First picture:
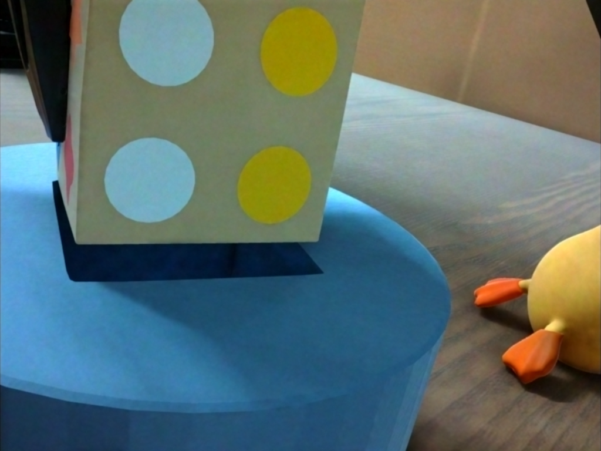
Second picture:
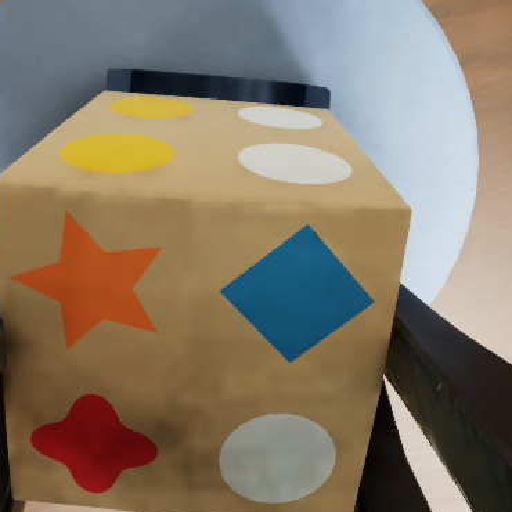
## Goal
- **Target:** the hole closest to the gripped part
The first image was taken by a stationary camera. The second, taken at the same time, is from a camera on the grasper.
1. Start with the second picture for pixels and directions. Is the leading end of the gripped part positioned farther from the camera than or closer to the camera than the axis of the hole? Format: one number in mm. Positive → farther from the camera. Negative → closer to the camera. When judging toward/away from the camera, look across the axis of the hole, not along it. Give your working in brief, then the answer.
The second picture: leading end at [206, 202], hole at [208, 185]
The first picture: leading end at [177, 208], hole at [179, 223]
Let g be the gap along the axis, d the offset away from the second picture's camera, and s the offset to the right in the second picture
s ≈ -0.2 mm
In the second picture it looks 3.9 mm out along the axis: 0.33 g + 0.94 d = 3.9
In the first picture it looks 3.4 mm out along the axis: 0.92 g + 0.37 d - 0.11 s = 3.4
Solving: g = 2.3 mm, d = 3.3 mm
Answer: 3.3
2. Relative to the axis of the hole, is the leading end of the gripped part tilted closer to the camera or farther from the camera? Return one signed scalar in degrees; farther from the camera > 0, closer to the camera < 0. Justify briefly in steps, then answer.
If it were straight, the gripped part would be seen about 21° from end-on
It's seen about 26° from end-on
Its tail end leans 26 - 21 = 5° farther from the camera, so its leading end points closer to the camera
Answer: -5
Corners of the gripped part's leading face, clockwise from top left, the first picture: [54, 175], [241, 182], [320, 246], [75, 250]
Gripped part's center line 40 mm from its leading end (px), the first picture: [195, 24]
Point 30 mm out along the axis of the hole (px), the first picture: [196, 89]
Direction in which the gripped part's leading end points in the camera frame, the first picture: [-0.15, 0.94, 0.30]
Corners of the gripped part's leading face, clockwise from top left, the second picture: [102, 87], [328, 107], [298, 303], [98, 285]
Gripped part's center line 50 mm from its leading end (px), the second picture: [192, 374]
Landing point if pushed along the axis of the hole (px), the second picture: [206, 198]
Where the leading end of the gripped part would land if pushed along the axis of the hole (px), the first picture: [176, 217]
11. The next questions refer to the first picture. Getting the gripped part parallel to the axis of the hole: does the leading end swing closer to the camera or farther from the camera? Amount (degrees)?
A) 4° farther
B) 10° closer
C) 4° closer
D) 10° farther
A
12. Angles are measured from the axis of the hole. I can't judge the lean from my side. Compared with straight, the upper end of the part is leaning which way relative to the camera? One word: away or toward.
away
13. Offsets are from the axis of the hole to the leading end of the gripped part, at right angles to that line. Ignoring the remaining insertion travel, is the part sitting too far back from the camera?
Yes.
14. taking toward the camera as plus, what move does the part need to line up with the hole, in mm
+3.2 mm
